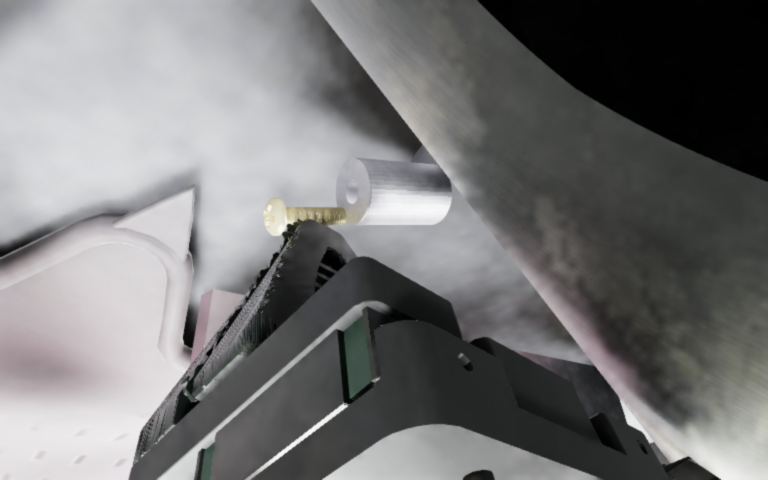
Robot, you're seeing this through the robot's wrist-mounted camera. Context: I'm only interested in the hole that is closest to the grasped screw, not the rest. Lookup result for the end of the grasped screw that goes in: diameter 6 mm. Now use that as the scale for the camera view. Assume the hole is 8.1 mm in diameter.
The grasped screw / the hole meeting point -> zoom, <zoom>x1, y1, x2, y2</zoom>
<zoom>250, 150, 370, 270</zoom>
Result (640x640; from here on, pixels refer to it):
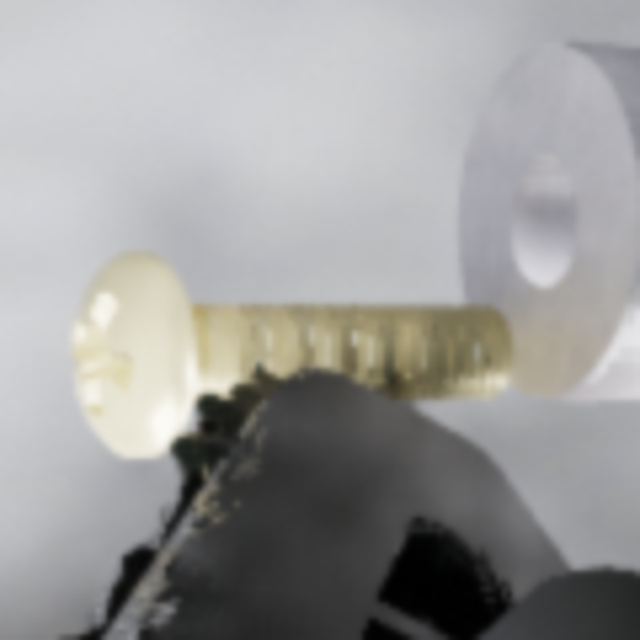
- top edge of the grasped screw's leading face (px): [486, 305]
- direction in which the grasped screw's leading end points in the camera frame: [0.75, -0.04, 0.66]
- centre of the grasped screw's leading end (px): [486, 351]
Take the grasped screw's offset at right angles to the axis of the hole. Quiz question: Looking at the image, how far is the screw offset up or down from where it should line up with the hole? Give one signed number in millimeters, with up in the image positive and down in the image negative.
-8.3 mm
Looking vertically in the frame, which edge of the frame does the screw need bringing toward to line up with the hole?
The top edge
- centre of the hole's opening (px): [543, 221]
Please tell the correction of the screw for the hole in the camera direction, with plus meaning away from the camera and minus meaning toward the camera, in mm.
-6.1 mm
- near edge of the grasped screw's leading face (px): [514, 353]
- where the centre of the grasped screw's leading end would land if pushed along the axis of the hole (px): [492, 351]
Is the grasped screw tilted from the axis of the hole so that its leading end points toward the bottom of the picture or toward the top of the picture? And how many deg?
up, 1 degree
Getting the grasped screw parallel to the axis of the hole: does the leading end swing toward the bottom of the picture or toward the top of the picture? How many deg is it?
down, 1 degree
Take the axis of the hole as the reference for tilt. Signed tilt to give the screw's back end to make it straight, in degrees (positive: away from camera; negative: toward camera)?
+6°
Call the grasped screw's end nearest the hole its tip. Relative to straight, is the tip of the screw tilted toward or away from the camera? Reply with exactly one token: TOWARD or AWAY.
AWAY
